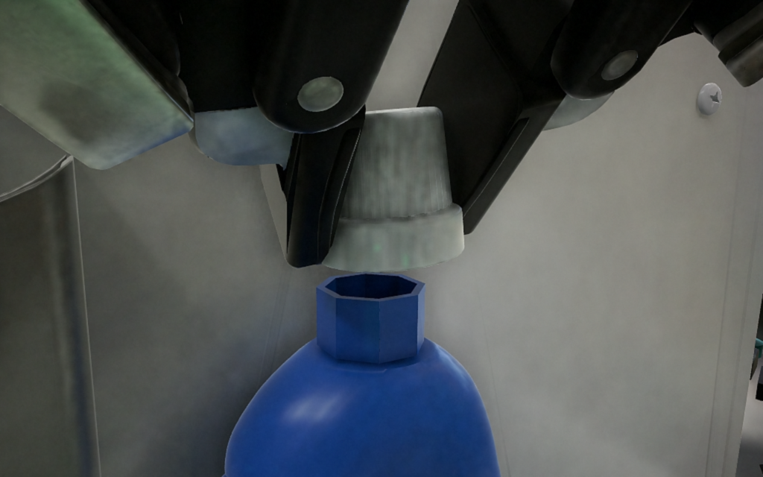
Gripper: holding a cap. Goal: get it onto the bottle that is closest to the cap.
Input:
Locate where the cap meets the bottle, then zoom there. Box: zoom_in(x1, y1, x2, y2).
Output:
zoom_in(200, 100, 550, 450)
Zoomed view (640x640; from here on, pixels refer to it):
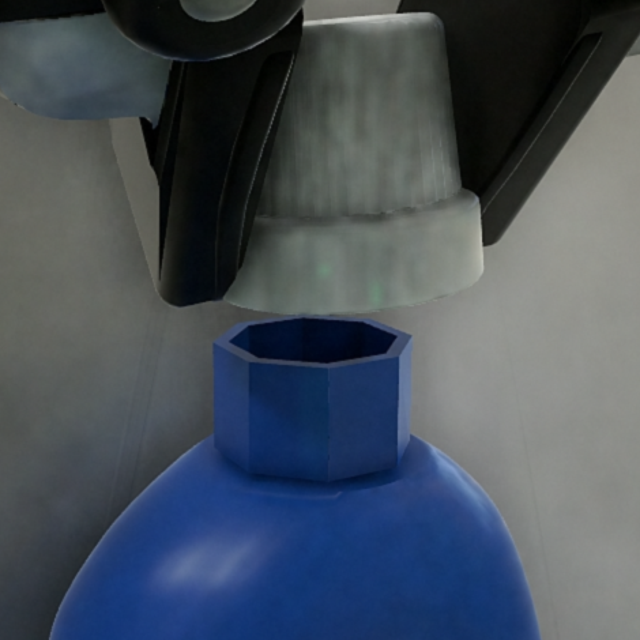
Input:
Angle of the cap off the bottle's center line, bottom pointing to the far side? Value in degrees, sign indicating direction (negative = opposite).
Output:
2.9
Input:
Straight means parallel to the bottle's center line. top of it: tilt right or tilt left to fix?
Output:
right
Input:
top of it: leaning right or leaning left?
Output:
left
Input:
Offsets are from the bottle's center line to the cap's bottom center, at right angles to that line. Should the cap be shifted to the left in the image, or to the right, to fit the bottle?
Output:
It should be shifted to the left.
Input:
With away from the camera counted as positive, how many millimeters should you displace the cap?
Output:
5.7 mm
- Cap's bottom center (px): [347, 279]
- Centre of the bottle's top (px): [315, 338]
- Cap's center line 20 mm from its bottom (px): [329, 63]
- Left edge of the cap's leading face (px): [213, 290]
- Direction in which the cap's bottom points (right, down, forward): [0.09, 0.97, 0.24]
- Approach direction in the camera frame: [-0.01, 0.98, 0.19]
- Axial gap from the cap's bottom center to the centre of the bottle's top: 7.4 mm
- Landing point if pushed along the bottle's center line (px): [346, 355]
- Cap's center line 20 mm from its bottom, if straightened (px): [350, 61]
